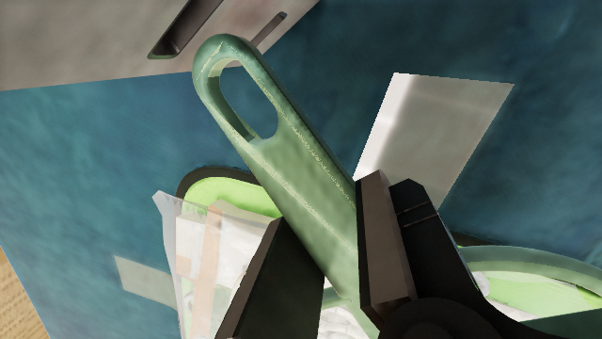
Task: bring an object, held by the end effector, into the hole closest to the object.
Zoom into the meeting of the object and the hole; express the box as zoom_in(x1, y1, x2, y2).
zoom_in(60, 0, 370, 310)
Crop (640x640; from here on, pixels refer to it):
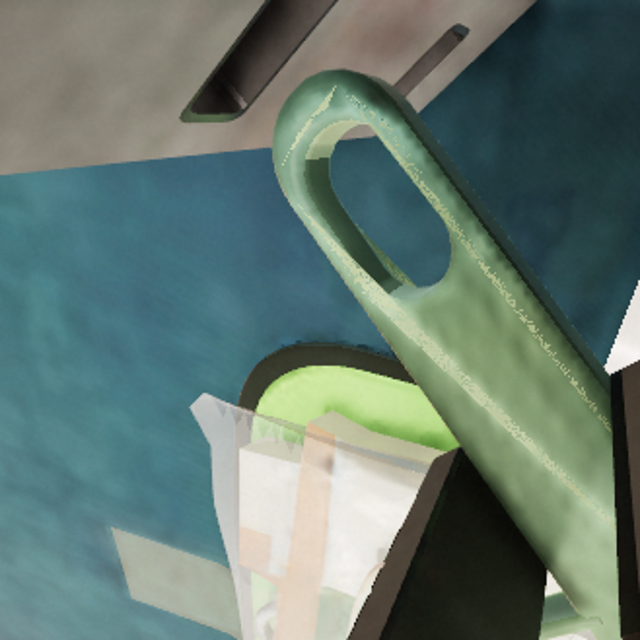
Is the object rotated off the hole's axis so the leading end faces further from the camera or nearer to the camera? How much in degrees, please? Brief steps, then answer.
If it were straight, the object would be seen about 70° from end-on
It's seen about 68° from end-on
Its back end leans 70 - 68 = 2° nearer to the camera, so its leading end points further from the camera
Final answer: further, 2 degrees
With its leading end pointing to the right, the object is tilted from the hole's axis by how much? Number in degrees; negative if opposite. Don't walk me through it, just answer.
4
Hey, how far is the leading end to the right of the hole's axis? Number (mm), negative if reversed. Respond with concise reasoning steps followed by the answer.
Leading end at [307, 90], hole at [266, 48]
Gap along the axis ≈ 6.0 mm
Pushed straight in, it lands at [271, 42]
Its miss has a component of 6.5 px to the right
Scale that way ≈ 8.78 px/mm
Offset = 6.5 / 8.78 = 0.7 mm
Final answer: 0.7
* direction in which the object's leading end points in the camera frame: [-0.55, -0.81, -0.20]
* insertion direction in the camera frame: [-0.59, -0.77, -0.23]
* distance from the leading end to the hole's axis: 0.8 mm
